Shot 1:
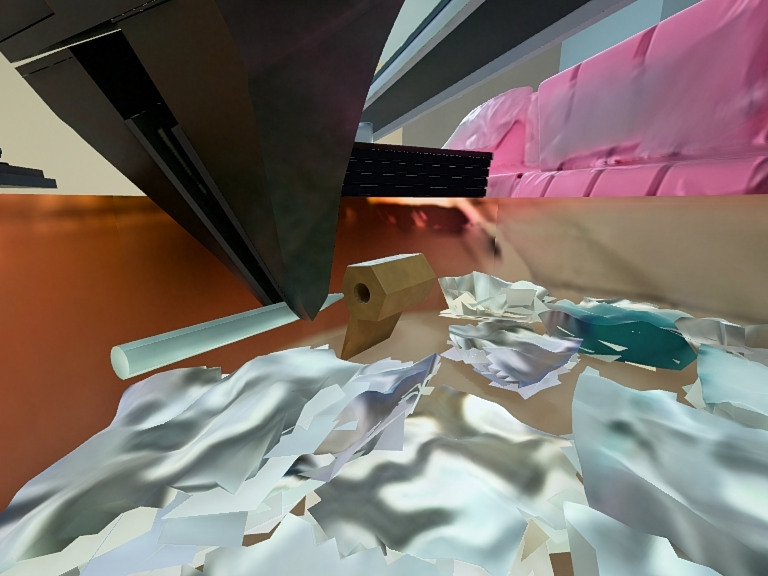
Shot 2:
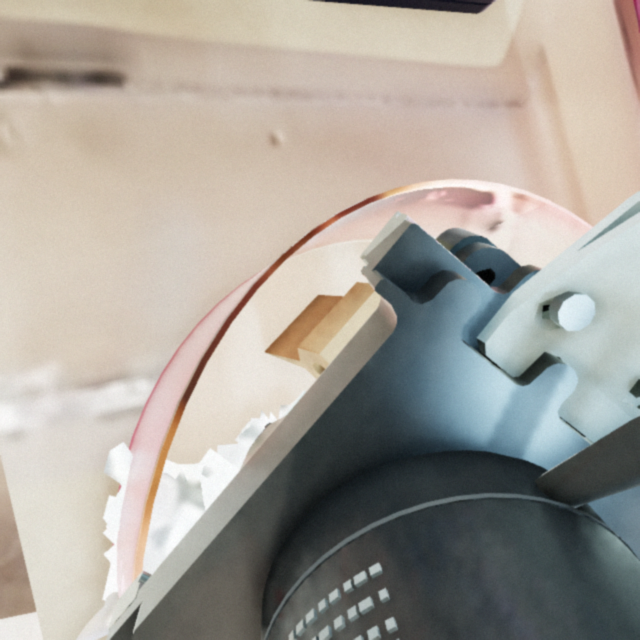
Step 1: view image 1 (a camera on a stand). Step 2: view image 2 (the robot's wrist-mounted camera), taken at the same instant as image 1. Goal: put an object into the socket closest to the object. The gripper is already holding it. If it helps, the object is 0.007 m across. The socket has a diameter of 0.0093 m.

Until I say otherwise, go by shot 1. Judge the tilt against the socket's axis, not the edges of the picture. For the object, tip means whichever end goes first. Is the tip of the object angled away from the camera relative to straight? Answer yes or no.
yes
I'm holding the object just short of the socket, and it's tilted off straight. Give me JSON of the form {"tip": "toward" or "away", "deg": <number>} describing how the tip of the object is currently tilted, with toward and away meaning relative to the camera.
{"tip": "away", "deg": 10}
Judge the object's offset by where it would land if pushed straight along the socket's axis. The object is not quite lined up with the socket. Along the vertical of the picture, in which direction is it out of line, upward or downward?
Upward
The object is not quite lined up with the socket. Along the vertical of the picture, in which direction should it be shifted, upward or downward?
Downward
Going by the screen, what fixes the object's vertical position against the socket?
Bring it lower
